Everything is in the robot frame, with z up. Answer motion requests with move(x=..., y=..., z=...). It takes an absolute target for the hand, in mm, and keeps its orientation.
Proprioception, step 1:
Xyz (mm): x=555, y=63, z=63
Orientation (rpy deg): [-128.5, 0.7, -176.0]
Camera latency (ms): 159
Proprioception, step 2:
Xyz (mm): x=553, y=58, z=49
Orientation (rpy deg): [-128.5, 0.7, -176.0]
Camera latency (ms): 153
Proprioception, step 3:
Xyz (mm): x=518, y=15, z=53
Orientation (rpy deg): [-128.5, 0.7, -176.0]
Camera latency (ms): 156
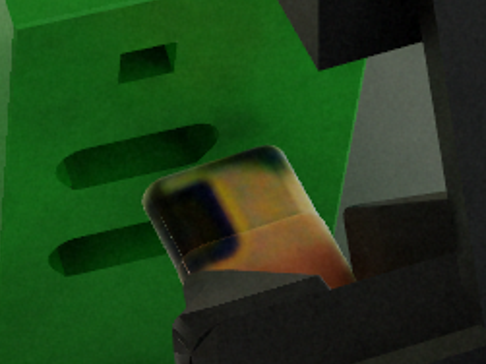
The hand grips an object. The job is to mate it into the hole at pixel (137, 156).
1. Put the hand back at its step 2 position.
move(x=553, y=58, z=49)
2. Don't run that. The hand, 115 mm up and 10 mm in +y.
move(x=518, y=25, z=168)
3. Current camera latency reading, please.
156 ms
